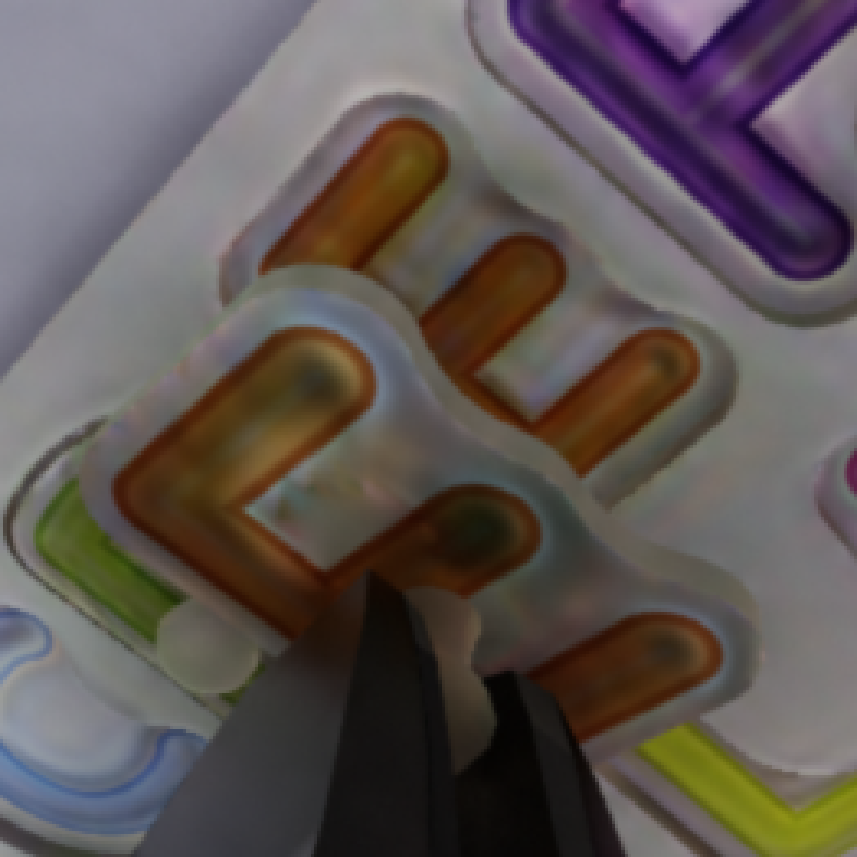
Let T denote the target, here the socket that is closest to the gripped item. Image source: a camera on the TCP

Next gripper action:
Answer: Swing the gripped item's rear end 7.7 degrees nearer to the camera, pivoting on its leading end. Turn it 3.8 degrees anticlockwise, as seen from its rear end. Then slide it straight in.
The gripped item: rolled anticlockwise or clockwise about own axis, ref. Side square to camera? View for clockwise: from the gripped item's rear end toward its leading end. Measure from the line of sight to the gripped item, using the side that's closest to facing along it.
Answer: clockwise
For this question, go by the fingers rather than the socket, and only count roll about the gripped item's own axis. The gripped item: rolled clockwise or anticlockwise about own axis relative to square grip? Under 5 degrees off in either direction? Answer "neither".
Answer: neither
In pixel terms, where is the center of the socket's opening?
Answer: (470, 337)
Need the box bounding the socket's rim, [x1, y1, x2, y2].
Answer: [221, 96, 734, 544]
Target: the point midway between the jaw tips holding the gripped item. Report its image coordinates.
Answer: (341, 760)
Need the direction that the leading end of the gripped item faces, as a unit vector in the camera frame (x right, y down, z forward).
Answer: [0.20, -0.53, 0.82]
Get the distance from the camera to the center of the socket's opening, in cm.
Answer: 11.4 cm
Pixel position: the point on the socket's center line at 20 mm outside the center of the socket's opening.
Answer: (440, 454)
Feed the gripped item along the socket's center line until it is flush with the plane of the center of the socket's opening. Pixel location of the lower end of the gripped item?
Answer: (471, 337)
